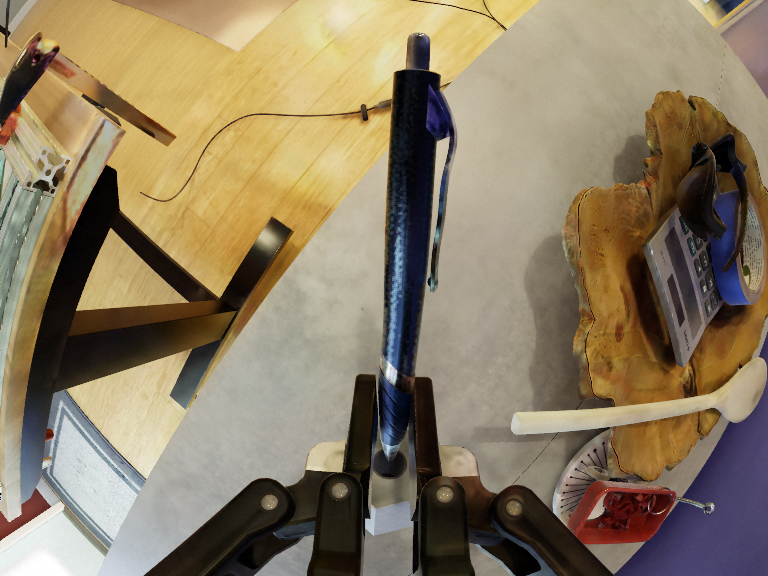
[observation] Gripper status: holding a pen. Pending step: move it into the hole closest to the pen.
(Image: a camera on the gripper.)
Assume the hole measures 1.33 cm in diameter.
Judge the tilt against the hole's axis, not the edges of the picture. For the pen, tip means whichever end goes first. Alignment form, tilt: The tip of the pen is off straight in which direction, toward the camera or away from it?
The tip is off straight by 7° toward the camera.
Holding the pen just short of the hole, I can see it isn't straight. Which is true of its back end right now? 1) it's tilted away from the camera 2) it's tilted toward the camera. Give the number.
1
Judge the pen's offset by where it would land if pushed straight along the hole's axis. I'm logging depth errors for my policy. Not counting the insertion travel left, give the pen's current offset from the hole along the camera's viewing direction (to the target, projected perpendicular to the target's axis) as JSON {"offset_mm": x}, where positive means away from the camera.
{"offset_mm": 2}
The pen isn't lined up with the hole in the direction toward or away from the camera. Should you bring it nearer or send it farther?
Nearer
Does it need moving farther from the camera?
No.
